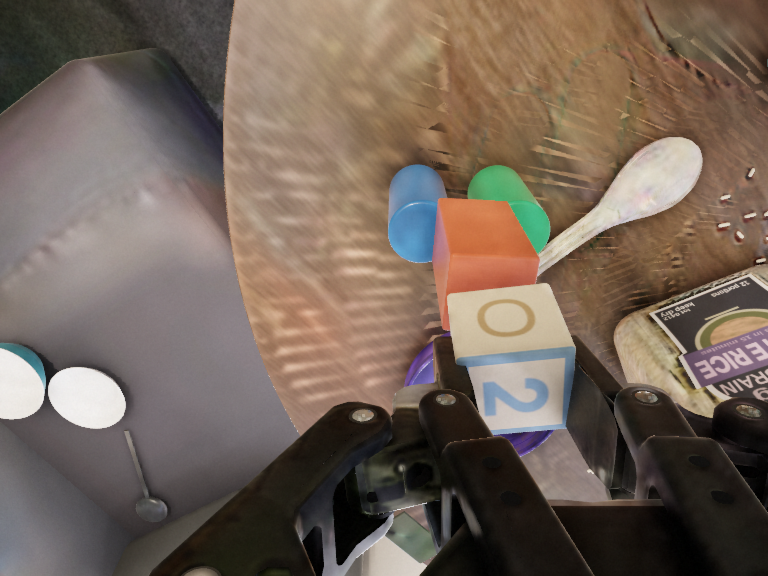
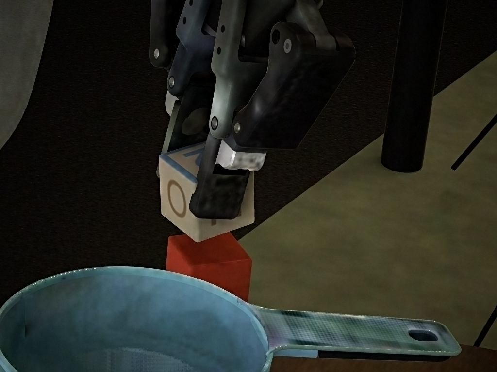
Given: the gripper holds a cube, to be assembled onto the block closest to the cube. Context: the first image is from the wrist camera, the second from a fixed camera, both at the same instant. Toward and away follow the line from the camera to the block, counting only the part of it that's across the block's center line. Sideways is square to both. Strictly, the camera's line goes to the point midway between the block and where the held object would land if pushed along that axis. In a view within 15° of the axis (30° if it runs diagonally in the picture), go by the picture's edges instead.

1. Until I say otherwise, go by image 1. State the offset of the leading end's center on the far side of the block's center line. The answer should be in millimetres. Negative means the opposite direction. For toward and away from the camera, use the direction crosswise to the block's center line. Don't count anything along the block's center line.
+2.9
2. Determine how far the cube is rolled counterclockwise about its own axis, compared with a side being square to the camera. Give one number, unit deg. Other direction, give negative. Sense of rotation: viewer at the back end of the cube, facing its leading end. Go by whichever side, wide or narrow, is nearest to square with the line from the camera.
-9
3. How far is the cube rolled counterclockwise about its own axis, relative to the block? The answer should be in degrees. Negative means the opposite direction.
+11
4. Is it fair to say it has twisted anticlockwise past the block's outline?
Yes
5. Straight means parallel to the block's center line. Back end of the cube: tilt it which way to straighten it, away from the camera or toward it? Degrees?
Toward the camera, 6°
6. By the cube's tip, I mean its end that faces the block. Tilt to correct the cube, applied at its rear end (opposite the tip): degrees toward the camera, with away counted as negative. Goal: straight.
6°
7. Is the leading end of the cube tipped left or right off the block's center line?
Right
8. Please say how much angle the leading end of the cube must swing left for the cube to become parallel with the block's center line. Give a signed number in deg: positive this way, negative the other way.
+2
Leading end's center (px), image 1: (498, 326)
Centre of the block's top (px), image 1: (490, 296)
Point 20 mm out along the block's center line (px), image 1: (500, 327)
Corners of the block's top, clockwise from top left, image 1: (450, 253), (542, 258), (526, 336), (441, 331)
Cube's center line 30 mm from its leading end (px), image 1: (516, 395)
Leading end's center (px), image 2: (207, 219)
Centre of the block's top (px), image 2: (210, 247)
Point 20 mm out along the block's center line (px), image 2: (213, 207)
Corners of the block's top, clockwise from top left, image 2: (167, 235), (228, 228), (253, 259), (190, 267)
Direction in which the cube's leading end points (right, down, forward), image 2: [0.01, 0.87, 0.49]
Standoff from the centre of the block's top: 14.9 mm
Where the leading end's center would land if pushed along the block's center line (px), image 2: (205, 248)
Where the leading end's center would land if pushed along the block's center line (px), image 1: (491, 303)
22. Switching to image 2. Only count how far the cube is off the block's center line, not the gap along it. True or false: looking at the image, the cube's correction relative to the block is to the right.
True
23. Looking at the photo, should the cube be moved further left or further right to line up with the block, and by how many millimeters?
Further right, 2.2 mm
